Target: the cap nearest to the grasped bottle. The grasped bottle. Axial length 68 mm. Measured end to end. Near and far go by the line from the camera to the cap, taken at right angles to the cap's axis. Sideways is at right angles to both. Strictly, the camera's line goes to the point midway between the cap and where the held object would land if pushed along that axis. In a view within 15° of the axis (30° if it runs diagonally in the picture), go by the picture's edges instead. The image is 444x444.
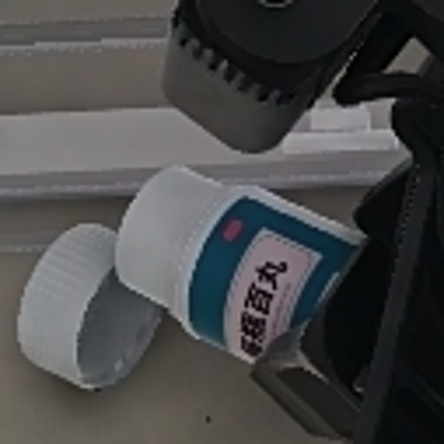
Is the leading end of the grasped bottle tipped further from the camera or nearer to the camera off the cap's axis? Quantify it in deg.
Further, 1°
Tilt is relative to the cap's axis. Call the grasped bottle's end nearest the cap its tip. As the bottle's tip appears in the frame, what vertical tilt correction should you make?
Tip tilted down
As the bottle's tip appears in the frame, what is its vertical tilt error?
Tip tilted up
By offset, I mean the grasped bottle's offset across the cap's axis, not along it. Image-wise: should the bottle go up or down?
Down
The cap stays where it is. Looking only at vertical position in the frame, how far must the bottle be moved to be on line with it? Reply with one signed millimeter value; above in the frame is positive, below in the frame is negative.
-23 mm
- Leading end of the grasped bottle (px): (157, 227)
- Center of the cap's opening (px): (122, 318)
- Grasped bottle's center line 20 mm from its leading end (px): (223, 259)
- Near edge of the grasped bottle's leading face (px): (126, 211)
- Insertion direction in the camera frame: [-0.84, -0.23, 0.49]
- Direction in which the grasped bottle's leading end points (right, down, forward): [-0.82, -0.25, 0.52]
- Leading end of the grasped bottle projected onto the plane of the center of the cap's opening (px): (148, 223)
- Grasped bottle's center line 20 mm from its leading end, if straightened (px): (225, 256)
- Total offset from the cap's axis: 24 mm
